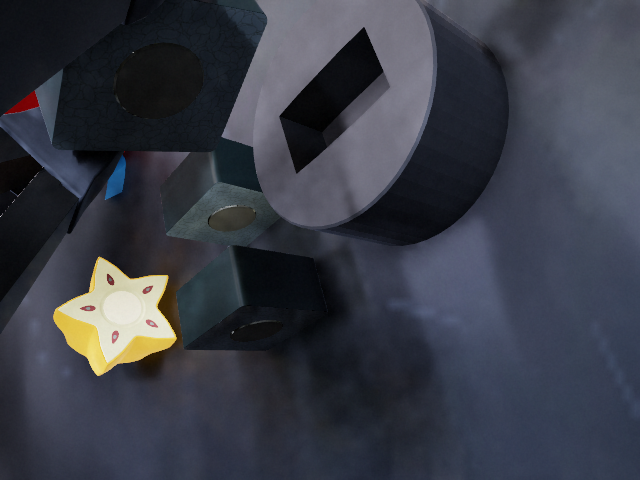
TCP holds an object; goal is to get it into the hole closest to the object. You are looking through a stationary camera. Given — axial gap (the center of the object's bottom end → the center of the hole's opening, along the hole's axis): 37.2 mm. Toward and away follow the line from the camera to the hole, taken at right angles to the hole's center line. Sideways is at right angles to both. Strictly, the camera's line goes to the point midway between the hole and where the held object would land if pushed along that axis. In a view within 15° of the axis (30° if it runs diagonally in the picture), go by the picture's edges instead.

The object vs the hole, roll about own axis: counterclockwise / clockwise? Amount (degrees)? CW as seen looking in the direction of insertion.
Counterclockwise, 10°
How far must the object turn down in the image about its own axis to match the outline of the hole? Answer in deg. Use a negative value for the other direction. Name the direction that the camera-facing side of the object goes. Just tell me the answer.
+10
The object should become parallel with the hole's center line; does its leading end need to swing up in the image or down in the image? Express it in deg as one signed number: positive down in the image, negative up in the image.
+14
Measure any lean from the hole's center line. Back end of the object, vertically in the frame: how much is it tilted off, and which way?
14°, down
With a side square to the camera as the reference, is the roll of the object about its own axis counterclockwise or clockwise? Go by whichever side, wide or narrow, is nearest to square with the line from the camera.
Clockwise
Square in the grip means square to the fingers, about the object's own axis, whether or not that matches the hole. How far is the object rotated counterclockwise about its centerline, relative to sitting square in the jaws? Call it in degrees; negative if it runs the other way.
+8
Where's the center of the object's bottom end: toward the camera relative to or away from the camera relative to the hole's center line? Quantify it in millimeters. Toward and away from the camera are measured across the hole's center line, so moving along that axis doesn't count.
Toward, 4.3 mm
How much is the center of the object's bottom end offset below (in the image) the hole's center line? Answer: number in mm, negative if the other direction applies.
+0.8
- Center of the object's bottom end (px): [223, 61]
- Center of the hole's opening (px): [329, 103]
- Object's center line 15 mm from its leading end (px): [160, 53]
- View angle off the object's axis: 62°
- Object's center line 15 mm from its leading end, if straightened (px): [163, 36]
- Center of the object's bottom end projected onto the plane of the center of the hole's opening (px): [337, 109]
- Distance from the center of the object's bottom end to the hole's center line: 4.4 mm
